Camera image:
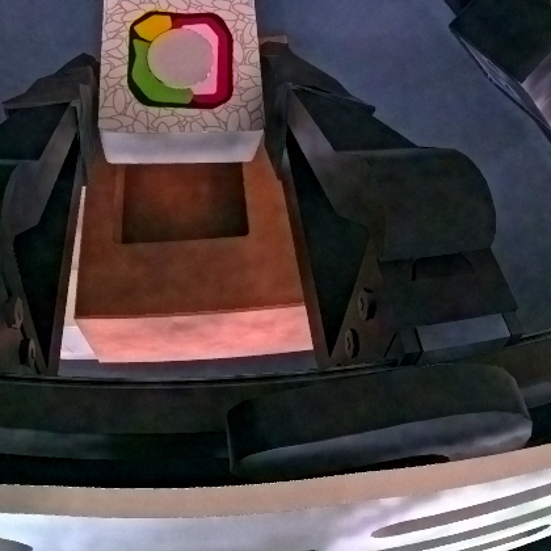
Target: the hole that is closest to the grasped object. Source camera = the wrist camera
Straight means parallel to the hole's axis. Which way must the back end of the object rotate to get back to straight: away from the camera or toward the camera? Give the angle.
Away from the camera, 20°

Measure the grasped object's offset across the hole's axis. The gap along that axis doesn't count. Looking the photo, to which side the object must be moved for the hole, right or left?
Left

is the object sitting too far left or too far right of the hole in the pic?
too far right

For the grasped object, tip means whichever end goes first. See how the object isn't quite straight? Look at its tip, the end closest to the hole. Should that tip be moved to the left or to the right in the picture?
Right

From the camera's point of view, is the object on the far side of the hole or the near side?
The far side

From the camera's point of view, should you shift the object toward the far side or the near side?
The near side
